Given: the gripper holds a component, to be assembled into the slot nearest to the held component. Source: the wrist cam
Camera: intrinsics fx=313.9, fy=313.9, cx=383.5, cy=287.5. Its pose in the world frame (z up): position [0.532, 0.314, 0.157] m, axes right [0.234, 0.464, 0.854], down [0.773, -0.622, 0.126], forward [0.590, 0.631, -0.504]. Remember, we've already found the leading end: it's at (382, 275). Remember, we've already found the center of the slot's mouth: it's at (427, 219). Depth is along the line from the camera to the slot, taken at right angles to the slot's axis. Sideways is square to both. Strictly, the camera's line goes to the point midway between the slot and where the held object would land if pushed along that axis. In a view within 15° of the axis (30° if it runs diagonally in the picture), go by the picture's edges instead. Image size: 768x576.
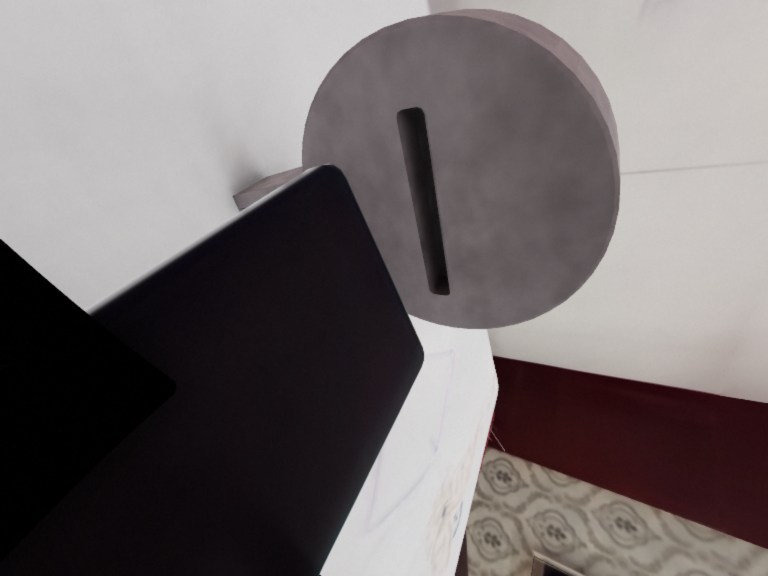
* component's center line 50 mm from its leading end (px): (267, 422)
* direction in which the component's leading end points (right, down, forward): [0.46, -0.62, 0.63]
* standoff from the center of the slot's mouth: 33.1 mm
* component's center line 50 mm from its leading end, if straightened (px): (267, 421)
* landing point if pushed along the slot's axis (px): (423, 222)

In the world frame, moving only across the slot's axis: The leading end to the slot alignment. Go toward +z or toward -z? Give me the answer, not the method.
+z

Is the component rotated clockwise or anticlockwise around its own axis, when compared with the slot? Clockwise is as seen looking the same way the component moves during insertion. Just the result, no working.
anticlockwise

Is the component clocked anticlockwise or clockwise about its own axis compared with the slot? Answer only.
anticlockwise

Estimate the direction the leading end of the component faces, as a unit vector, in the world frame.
[0.00, 1.00, 0.00]

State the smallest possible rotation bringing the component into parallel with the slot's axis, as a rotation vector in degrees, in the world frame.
[0, 0, 0]

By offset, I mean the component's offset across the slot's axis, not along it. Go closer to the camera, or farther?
Closer.

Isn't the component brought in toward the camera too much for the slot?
No
